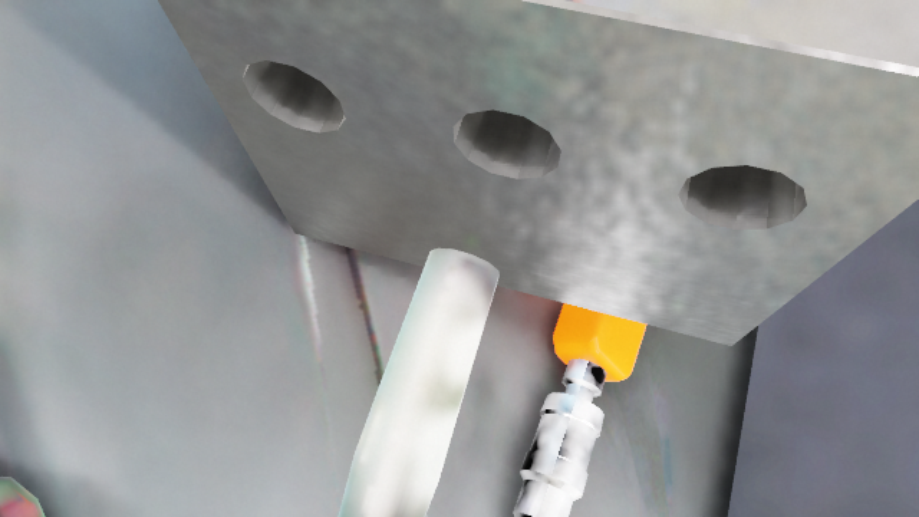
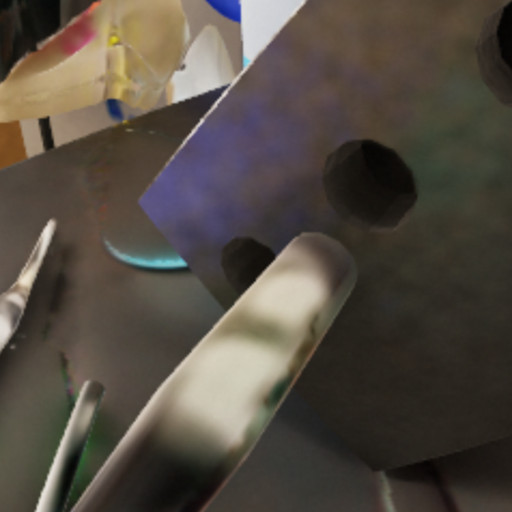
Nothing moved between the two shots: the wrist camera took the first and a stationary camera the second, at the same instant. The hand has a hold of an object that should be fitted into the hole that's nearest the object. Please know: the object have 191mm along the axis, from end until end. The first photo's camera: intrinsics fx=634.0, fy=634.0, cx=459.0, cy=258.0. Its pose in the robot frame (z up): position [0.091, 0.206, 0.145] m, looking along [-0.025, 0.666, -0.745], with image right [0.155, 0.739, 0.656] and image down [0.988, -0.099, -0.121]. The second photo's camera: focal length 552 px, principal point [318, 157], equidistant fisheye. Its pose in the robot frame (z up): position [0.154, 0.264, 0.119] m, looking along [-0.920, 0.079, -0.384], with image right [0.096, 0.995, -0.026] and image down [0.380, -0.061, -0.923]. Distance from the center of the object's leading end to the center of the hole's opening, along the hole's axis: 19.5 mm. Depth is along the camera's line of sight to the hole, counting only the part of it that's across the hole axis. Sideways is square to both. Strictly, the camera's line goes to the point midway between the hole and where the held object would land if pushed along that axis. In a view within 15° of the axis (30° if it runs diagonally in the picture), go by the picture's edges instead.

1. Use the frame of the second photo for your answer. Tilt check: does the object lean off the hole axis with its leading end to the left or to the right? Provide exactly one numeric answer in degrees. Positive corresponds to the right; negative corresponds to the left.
-4
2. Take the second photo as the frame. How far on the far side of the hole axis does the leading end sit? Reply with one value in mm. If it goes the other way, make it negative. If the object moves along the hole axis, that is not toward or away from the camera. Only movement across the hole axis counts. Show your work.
The second photo: leading end at [322, 264], hole at [368, 187]
The first photo: leading end at [465, 263], hole at [506, 147]
Let g be the gap along the axis, d the offset away from the second photo's camera, and s the offset to the right in the second photo
s ≈ 3.1 mm
In the second photo it looks 12.1 mm out along the axis: 0.56 g + 0.83 d - 0.02 s = 12.1
In the first photo it looks 18.1 mm out along the axis: 0.83 g + 0.15 d + 0.53 s = 18.1
Solving: g = 19.6 mm, d = 1.5 mm
Answer: +1.5
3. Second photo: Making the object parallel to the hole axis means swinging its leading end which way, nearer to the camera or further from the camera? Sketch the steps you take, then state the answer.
If it were straight, the object would be seen about 43° from end-on
It's seen about 46° from end-on
Its tail end leans 46 - 43 = 3° further from the camera, so its leading end points nearer to the camera
Answer: Further
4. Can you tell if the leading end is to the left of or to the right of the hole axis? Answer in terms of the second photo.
Right
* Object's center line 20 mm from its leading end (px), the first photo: [420, 393]
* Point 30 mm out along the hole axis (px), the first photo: [451, 323]
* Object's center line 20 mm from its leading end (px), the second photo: [248, 359]
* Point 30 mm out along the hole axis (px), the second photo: [272, 281]
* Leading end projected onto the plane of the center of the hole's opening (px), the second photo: [376, 206]
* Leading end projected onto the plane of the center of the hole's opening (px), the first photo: [498, 157]
